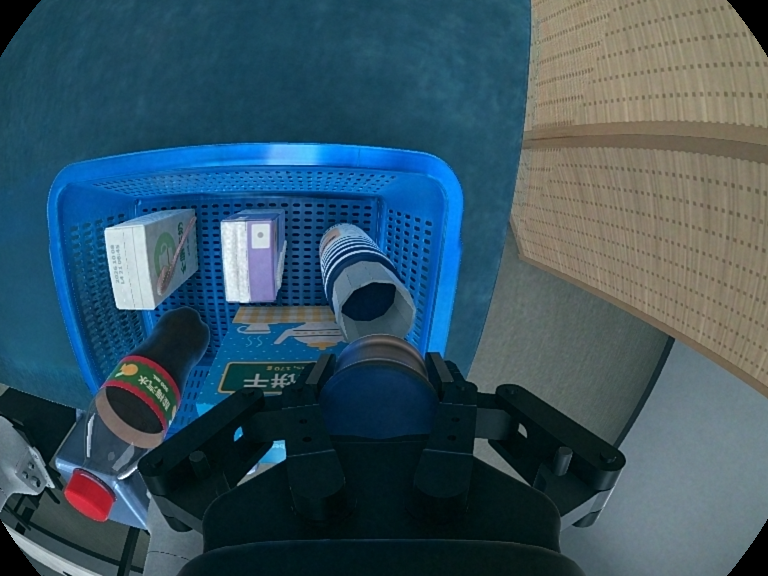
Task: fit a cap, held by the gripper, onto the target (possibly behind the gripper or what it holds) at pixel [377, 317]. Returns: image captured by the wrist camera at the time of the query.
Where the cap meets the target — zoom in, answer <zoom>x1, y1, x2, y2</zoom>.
<zoom>240, 200, 480, 440</zoom>
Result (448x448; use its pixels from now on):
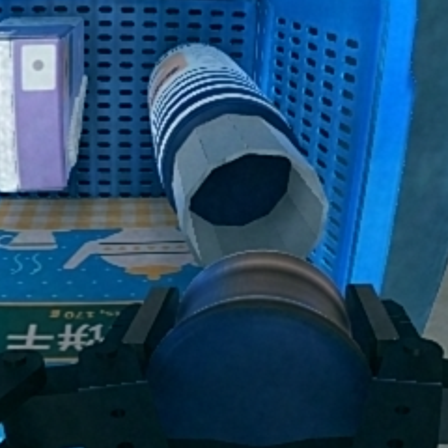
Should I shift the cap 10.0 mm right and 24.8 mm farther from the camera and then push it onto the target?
Not yet. That move goes the wrong way. Tilt the cap's tail end 9.8° right and 13.7° farther from the camera, pivoting on its leading end. Shift the cap 10.0 mm right and 24.8 mm closer to the camera. Then slide it straight on.
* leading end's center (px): (263,331)
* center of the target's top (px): (256,219)
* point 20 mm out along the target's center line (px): (273,254)
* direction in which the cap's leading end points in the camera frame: [0.02, -0.18, 0.98]
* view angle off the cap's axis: 27.2°
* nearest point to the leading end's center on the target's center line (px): (268,243)
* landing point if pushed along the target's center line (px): (252,302)
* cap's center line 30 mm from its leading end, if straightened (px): (291,407)
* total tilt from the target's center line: 16.8°
